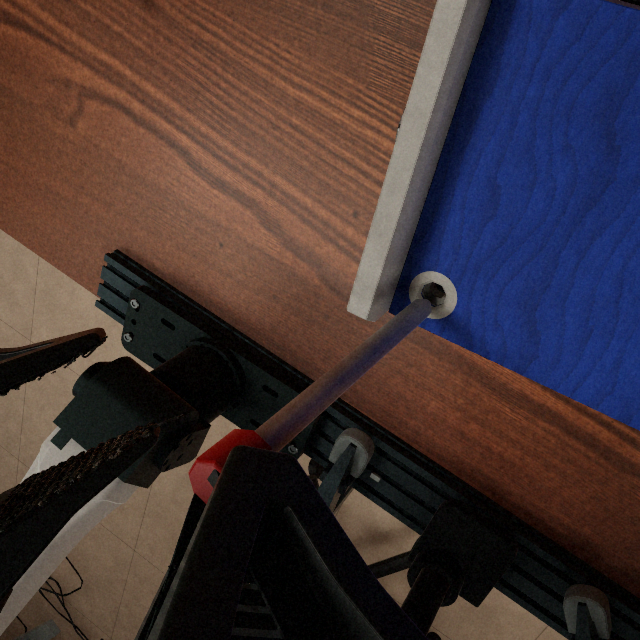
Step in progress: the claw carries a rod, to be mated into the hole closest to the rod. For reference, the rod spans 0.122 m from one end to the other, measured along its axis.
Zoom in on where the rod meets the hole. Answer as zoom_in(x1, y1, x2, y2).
zoom_in(380, 260, 480, 360)
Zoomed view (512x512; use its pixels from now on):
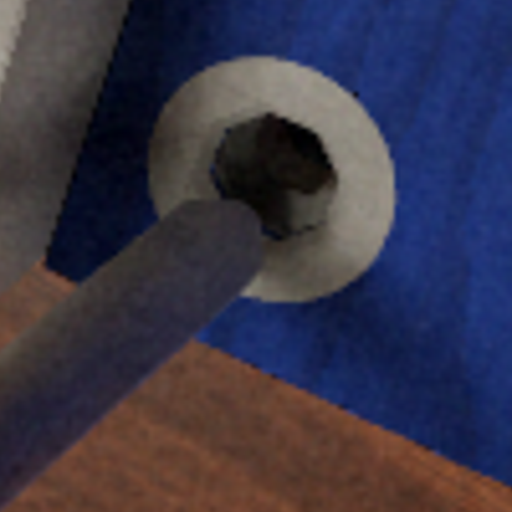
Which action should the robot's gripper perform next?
Move the rod 1 mm right and 2 mm up in the image. Then guide it straight in.
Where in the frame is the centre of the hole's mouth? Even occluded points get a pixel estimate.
(269, 181)
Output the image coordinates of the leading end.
(239, 224)
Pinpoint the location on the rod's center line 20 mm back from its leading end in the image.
(125, 322)
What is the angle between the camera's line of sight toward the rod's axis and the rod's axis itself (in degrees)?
29
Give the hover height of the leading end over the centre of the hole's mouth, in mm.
3
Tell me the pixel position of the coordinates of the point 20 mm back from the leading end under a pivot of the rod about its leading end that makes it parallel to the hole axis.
(133, 328)
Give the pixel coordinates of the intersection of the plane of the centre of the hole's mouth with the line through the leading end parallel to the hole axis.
(253, 210)
